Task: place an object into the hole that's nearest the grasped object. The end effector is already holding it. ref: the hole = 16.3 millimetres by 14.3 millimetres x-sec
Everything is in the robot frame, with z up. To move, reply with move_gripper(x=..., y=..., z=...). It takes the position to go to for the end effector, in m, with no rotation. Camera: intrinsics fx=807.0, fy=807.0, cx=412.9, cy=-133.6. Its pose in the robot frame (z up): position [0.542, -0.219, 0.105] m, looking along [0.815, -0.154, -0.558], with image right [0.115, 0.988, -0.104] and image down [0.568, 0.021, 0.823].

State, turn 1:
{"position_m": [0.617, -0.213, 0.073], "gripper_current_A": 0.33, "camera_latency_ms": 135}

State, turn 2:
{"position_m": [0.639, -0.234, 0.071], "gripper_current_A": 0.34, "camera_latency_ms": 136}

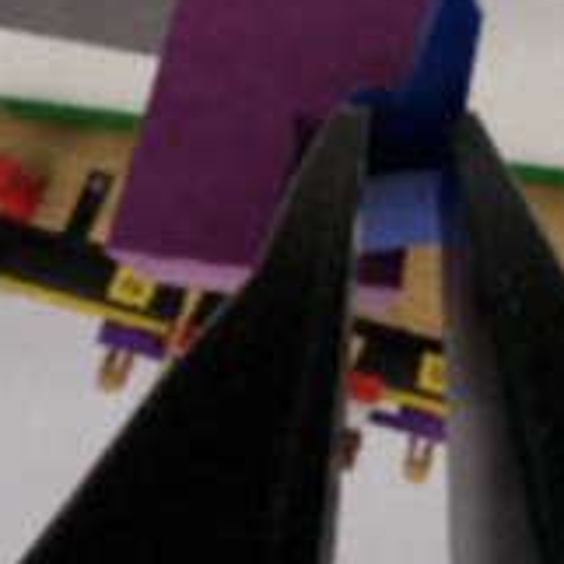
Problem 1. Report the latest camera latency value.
136 ms

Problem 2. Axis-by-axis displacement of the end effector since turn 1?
[0.022, -0.021, -0.002]

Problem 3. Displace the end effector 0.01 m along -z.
move_gripper(x=0.639, y=-0.234, z=0.061)
